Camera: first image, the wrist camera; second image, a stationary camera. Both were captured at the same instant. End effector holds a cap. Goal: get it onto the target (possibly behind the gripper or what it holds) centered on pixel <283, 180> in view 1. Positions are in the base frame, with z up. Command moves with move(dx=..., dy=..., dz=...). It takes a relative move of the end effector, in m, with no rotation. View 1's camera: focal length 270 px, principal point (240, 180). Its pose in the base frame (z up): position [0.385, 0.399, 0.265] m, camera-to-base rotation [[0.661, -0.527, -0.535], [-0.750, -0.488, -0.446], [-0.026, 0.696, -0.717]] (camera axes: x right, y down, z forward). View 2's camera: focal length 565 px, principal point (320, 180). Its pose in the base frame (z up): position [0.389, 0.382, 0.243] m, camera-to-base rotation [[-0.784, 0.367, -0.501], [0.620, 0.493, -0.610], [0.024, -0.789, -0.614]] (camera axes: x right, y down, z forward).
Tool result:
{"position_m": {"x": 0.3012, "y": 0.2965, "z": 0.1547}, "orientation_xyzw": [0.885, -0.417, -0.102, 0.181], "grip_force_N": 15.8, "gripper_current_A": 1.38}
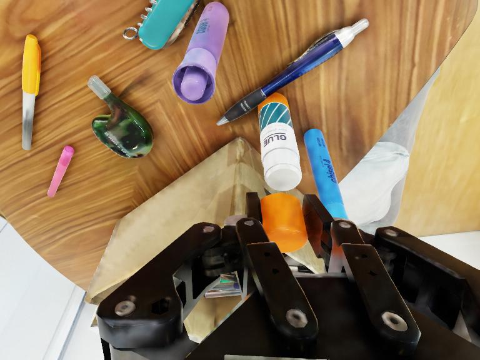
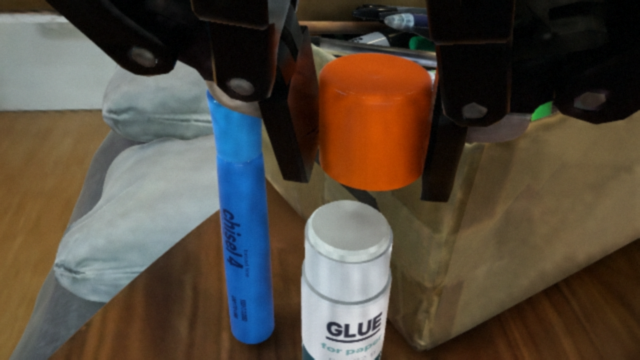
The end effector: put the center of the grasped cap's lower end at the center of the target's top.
move(dx=0.0072, dy=0.0007, dz=-0.0179)
